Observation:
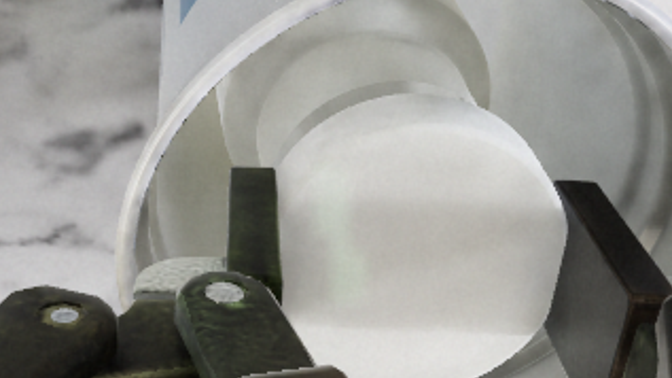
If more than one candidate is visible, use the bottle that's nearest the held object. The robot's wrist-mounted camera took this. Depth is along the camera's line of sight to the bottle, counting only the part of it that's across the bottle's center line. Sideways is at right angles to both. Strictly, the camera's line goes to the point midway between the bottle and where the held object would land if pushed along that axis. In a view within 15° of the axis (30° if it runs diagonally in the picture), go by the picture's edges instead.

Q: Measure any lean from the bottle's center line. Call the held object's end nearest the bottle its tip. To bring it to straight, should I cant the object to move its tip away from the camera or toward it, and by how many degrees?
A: Tip toward the camera, 12°

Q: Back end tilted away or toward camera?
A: toward

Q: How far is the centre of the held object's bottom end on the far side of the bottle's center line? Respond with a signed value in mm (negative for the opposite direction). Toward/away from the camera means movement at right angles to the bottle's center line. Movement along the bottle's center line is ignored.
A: -3

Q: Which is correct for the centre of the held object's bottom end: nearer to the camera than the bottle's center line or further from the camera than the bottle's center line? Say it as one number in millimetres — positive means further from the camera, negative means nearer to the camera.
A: -3
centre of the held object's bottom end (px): (402, 231)
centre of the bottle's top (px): (382, 182)
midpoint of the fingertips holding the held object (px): (401, 224)
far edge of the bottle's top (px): (412, 264)
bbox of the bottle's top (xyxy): [267, 81, 496, 271]
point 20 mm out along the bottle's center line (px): (408, 254)
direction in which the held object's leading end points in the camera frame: [-0.02, -0.47, 0.88]
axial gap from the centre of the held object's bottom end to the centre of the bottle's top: 18 mm
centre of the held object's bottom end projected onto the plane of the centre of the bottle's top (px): (379, 169)
